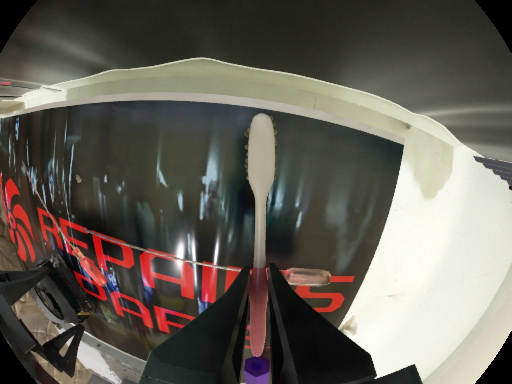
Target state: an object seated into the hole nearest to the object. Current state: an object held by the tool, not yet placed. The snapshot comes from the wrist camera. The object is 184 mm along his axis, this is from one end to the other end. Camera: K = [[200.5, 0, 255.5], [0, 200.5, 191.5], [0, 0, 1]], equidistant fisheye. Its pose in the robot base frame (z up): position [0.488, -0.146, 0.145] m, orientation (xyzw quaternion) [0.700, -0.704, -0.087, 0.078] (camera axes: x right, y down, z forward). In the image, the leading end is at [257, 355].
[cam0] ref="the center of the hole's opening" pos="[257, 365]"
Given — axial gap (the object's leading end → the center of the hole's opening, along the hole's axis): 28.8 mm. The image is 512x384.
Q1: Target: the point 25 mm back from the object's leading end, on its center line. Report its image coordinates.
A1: [257, 343]
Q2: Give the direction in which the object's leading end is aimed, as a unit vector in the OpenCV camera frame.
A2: [-0.01, 0.95, 0.31]
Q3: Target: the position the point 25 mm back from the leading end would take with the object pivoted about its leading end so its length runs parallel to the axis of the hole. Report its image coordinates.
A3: [256, 341]
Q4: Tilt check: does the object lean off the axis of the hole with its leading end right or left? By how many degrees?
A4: 1° left
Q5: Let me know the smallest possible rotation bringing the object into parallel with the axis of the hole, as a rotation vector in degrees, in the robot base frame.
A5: [0, 5, 1]
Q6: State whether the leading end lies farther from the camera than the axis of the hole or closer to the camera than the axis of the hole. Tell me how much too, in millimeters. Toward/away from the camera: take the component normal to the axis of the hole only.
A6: 3.6 mm closer
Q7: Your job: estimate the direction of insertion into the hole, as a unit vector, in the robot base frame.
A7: [-1.00, 0.00, 0.00]
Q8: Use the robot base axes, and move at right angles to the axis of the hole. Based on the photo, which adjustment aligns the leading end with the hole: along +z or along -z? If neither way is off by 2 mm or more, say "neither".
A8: -z
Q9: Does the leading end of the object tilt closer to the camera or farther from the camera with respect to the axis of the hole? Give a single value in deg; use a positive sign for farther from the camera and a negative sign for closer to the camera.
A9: +5
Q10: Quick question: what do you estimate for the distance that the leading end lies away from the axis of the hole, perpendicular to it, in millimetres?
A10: 3.6
